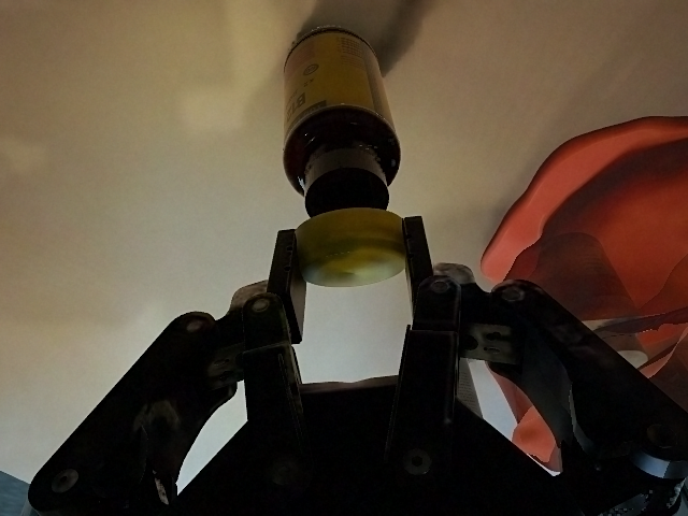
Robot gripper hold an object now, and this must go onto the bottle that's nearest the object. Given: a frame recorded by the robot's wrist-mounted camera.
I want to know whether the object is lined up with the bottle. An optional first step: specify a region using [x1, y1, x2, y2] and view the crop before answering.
[240, 130, 450, 340]
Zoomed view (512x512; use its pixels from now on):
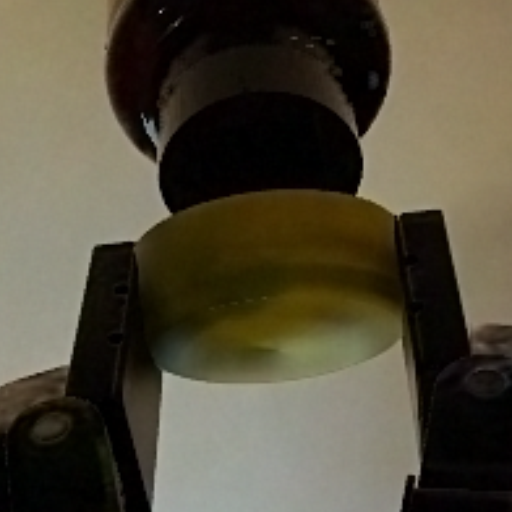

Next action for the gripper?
Tilt the object's tail end 23 deg towards the camera, pivoting on its leading end. Shift the object 2 mm away from the camera. Then slide it straight on.
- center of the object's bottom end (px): (267, 251)
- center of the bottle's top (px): (261, 175)
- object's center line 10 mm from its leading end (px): (273, 314)
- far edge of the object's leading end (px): (272, 300)
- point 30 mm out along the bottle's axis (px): (276, 312)
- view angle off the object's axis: 66 deg
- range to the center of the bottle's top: 20.4 cm
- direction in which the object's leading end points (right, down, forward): [-0.10, -0.93, 0.36]
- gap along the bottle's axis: 19 mm
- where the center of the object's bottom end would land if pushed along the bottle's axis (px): (258, 167)
